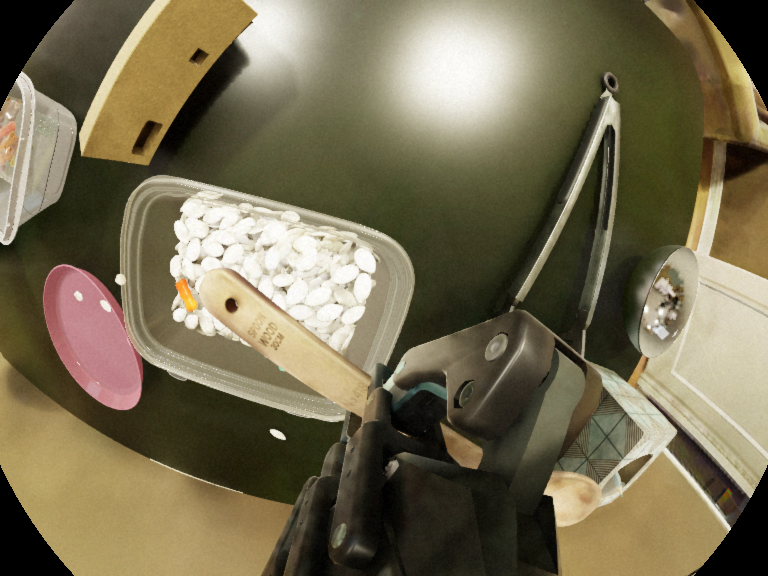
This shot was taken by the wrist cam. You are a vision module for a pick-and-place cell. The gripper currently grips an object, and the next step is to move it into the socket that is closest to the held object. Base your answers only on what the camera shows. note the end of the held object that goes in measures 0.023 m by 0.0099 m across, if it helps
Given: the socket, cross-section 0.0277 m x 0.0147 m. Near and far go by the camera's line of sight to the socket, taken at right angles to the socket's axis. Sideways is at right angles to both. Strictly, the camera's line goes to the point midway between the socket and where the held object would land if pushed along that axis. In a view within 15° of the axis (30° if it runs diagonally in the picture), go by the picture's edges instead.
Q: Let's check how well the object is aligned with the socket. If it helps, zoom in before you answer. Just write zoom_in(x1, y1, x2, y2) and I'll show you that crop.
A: zoom_in(0, 0, 470, 470)
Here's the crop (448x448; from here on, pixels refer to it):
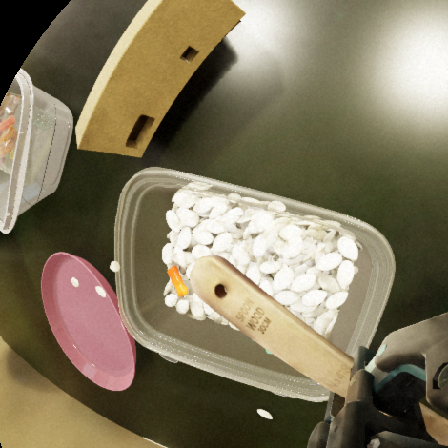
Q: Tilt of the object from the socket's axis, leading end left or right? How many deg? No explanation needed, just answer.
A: left, 15°
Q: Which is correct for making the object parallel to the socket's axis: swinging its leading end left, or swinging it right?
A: right
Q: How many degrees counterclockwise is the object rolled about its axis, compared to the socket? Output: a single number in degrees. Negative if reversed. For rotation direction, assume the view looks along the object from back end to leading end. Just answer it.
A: -9
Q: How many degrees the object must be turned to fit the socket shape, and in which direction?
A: 9° counterclockwise
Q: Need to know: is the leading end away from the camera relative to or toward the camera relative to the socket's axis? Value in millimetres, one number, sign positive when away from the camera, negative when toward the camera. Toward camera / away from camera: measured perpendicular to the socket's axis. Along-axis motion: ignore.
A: -1.8
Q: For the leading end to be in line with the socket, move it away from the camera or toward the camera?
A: away
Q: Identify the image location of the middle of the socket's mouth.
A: [139, 132]
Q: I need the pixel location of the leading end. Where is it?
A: [196, 265]
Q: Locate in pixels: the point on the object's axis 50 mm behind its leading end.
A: [272, 326]
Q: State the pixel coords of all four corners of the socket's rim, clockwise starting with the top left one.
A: [140, 113], [155, 118], [139, 149], [123, 146]
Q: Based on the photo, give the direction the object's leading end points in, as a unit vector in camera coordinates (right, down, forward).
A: [-0.81, -0.58, -0.06]
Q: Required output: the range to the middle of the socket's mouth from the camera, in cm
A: 23.4 cm
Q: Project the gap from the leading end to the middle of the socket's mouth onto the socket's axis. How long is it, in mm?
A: 125.3 mm
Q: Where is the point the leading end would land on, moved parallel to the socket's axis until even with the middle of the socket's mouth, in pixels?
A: [131, 134]
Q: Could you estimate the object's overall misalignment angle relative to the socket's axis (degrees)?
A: 15°
